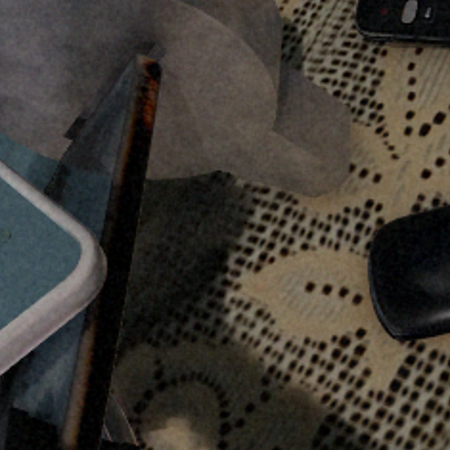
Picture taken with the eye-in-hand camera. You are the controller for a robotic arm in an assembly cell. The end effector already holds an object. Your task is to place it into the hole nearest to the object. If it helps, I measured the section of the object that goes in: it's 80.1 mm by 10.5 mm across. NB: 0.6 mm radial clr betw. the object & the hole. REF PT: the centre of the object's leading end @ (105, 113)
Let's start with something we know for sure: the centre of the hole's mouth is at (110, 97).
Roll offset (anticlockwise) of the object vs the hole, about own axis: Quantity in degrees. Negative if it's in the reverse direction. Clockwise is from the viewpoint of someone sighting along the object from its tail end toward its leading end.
-1
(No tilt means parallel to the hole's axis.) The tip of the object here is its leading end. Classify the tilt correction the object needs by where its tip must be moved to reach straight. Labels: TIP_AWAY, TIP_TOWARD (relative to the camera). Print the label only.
TIP_TOWARD
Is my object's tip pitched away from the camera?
Yes.
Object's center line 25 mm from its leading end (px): (94, 163)
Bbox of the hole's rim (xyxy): [66, 37, 163, 144]
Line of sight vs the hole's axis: 56 deg
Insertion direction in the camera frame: [0.21, -0.89, 0.40]
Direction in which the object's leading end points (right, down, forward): [0.18, -0.81, 0.56]
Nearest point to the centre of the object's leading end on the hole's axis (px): (106, 114)
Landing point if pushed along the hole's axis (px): (109, 97)
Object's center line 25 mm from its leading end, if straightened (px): (92, 170)
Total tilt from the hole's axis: 11 deg
